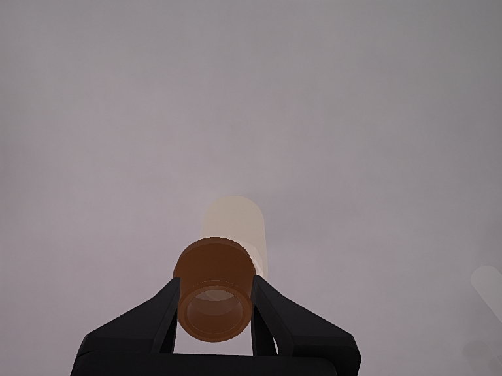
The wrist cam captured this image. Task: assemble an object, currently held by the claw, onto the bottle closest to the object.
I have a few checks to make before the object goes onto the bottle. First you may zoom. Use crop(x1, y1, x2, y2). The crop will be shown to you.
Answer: crop(140, 160, 300, 320)
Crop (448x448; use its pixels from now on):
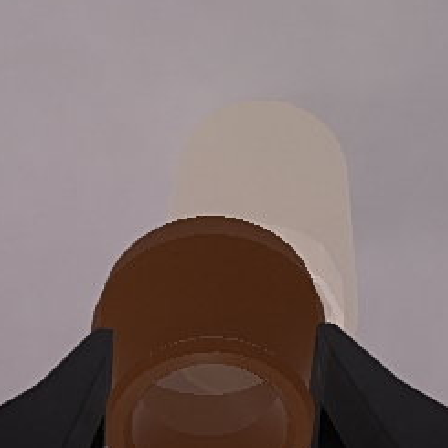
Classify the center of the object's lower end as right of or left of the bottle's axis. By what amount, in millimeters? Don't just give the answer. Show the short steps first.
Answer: Leading end at [209, 308], bottle at [253, 330]
Gap along the axis ≈ 10.5 mm
Pushed straight on, it lands at [213, 276]
Its miss has a component of 44.9 px left
Scale that way ≈ 5.27 px/mm
Offset = 44.9 / 5.27 = 8.5 mm
Final answer: 8.5 mm left
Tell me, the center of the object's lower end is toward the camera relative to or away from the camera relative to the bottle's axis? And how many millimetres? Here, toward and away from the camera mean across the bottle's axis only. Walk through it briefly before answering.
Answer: Leading end at [209, 308], bottle at [253, 330]
Gap along the axis ≈ 10.5 mm
Pushed straight on, it lands at [213, 276]
Its miss has a component of 51.0 px toward the camera
Scale that way ≈ 4.45 px/mm
Offset = 51.0 / 4.45 = 11.5 mm
Final answer: 11.5 mm toward
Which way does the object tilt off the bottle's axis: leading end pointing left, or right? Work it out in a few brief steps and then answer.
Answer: Leading end at [209, 308]
30 mm back along its center line: [210, 417]
If it were straight, that would be at [197, 415]
The difference has a component of 12.6 px right
At about 6.33 px/mm, that's 12.6 / 6.33 = 2.0 mm
Its rear end leans asin(2.0 / 30) = 4° that way, so its leading end points left
Final answer: Left
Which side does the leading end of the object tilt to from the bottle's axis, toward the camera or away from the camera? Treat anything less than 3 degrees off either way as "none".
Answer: none
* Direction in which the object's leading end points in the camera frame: [-0.08, -0.41, 0.91]
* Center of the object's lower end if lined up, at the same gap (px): [252, 364]
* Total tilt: 4 degrees
